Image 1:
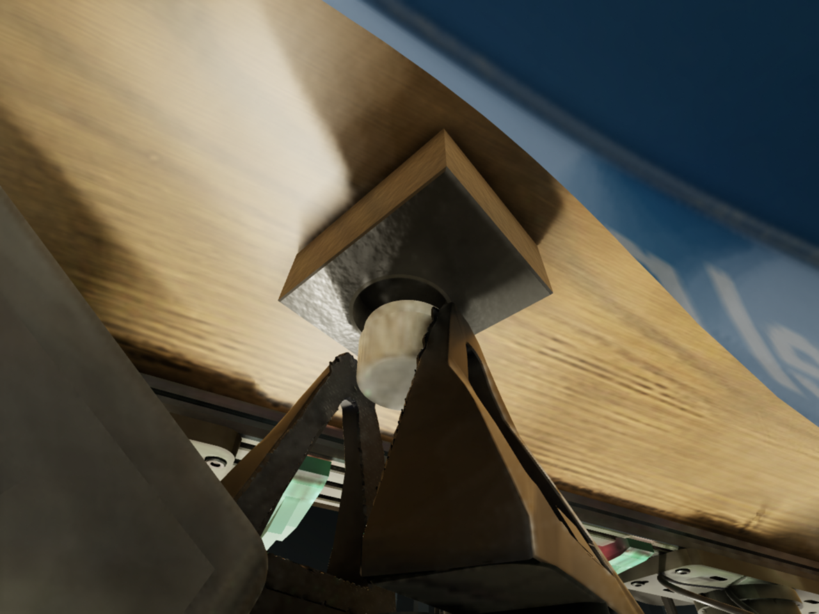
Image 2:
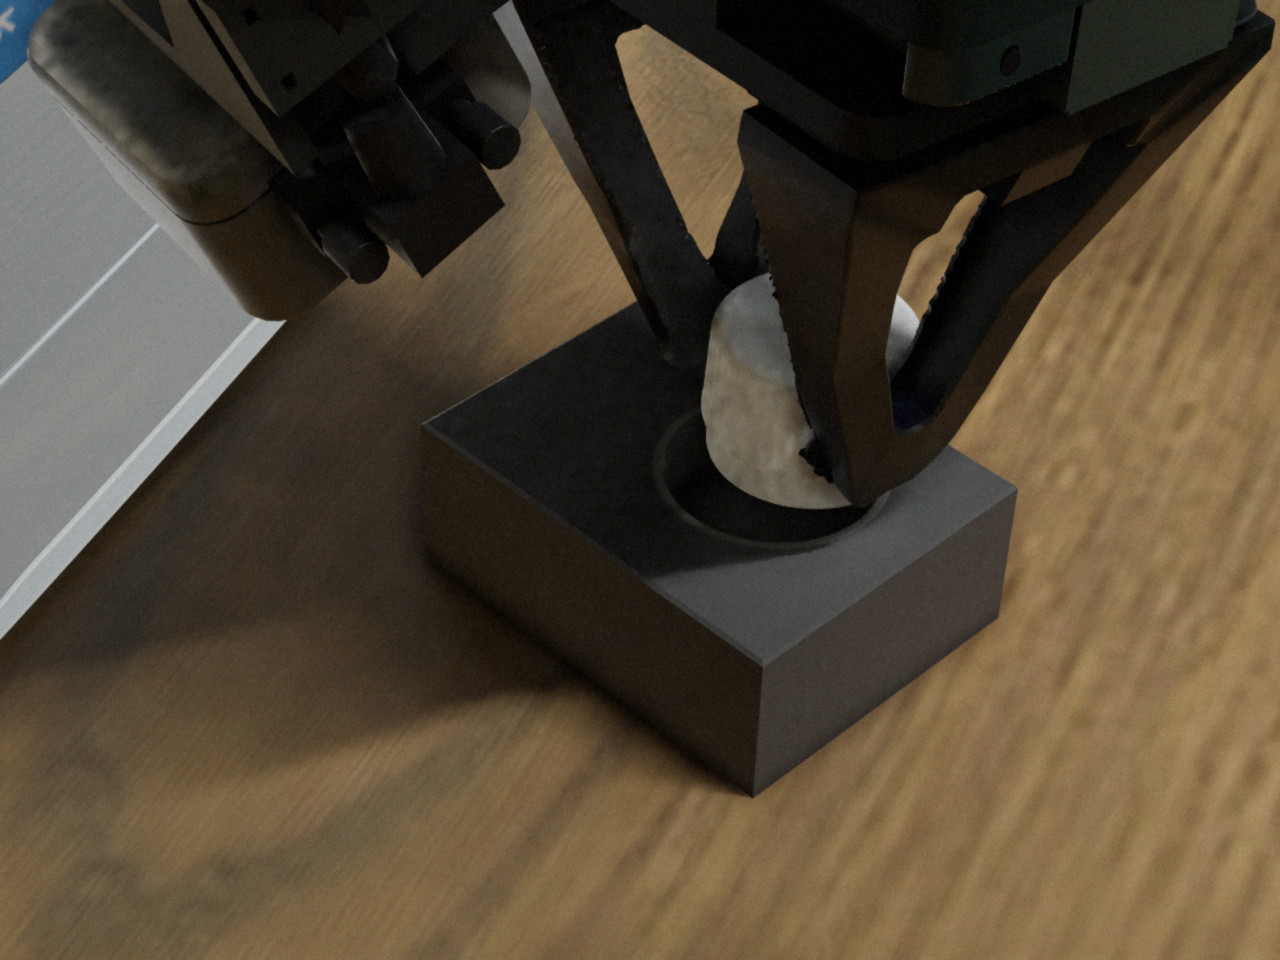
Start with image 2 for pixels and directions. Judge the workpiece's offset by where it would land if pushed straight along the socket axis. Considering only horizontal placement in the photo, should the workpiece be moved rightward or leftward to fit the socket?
It should be moved leftward.
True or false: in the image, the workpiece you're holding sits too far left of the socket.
False
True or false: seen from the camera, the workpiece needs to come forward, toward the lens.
True
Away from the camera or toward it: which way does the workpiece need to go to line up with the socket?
toward
